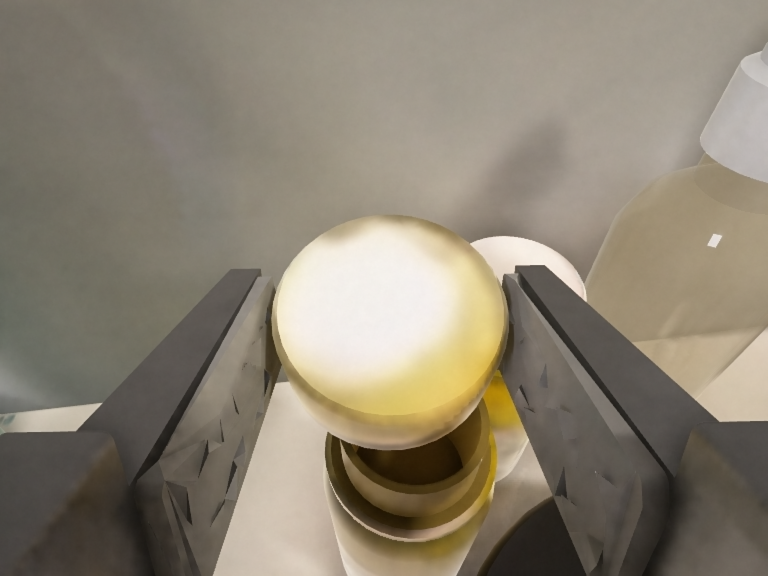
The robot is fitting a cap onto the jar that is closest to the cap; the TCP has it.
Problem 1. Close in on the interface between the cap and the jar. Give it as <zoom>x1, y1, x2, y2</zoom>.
<zoom>170, 170, 550, 550</zoom>
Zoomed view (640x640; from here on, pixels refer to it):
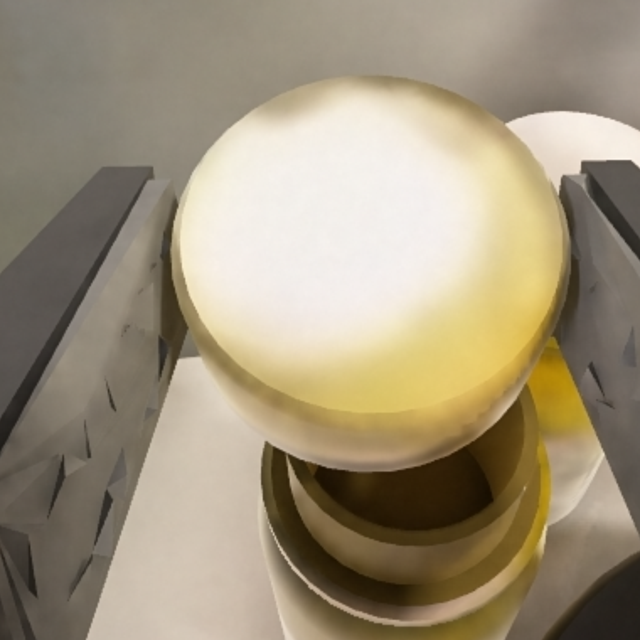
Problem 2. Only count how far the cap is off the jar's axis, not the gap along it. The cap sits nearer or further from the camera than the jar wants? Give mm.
Further, 3.9 mm.
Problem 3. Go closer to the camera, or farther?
Closer.
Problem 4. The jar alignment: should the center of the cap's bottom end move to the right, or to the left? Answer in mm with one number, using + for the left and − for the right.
-4.7
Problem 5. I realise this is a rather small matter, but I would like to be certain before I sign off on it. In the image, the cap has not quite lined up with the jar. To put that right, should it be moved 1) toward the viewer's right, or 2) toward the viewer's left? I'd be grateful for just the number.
1
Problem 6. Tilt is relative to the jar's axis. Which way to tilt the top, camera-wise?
Away from the camera.
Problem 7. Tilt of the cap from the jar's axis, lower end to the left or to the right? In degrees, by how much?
left, 1 degree
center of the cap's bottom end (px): (368, 297)
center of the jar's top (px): (410, 414)
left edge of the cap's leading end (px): (198, 285)
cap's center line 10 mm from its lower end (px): (370, 248)
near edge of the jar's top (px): (405, 547)
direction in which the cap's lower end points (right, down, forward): [-0.01, 0.51, 0.86]
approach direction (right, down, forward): [0.00, 0.69, 0.73]
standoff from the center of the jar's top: 14.5 mm
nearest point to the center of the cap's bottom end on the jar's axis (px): (417, 336)
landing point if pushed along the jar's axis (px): (367, 378)
